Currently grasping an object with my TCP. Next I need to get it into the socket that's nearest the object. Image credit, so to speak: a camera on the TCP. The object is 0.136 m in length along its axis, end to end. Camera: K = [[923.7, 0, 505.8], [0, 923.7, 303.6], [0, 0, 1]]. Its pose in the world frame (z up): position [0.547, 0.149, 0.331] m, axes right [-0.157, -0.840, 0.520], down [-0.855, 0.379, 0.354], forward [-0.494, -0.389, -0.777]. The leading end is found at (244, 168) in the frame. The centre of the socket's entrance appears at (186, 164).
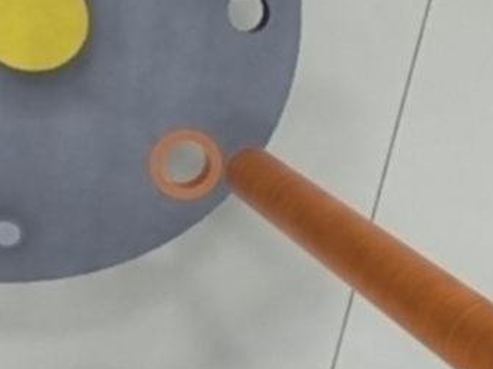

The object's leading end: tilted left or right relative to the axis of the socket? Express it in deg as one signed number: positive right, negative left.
-5

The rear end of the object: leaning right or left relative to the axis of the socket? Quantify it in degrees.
Right, 5°

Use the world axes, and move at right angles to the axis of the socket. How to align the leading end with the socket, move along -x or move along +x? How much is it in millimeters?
-x, 8 mm

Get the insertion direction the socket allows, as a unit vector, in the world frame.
[0.00, 0.00, -1.00]

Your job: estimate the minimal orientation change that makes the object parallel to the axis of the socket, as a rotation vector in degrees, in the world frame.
[-4, 5, 0]

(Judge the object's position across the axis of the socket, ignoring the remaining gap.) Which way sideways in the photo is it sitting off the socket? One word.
right

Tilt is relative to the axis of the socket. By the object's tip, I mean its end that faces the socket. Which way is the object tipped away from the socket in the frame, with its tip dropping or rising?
rising

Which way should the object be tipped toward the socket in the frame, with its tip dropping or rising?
dropping

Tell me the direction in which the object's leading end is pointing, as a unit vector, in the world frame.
[0.08, 0.08, -0.99]

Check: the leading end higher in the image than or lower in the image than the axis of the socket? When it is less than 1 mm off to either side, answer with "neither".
Higher
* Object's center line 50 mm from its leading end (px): (352, 247)
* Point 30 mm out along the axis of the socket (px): (218, 195)
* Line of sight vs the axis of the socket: 19°
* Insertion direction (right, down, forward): [-0.52, -0.35, 0.78]
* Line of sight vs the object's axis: 28°
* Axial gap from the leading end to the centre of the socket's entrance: 42 mm
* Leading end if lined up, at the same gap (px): (233, 208)
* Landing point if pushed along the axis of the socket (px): (196, 129)
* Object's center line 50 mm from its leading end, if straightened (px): (328, 235)
